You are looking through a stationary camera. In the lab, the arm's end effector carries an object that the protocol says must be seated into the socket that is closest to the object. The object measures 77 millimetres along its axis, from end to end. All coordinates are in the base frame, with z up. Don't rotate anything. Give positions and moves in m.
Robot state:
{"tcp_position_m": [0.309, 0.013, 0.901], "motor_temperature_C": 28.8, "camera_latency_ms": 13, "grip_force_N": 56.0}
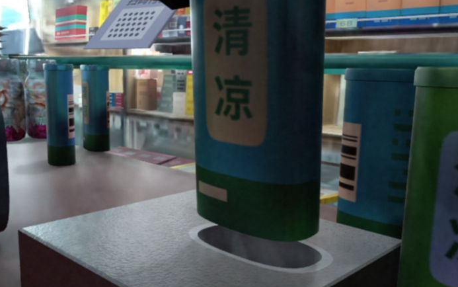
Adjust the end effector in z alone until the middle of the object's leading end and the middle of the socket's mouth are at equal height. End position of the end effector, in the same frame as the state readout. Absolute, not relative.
[0.309, 0.013, 0.893]
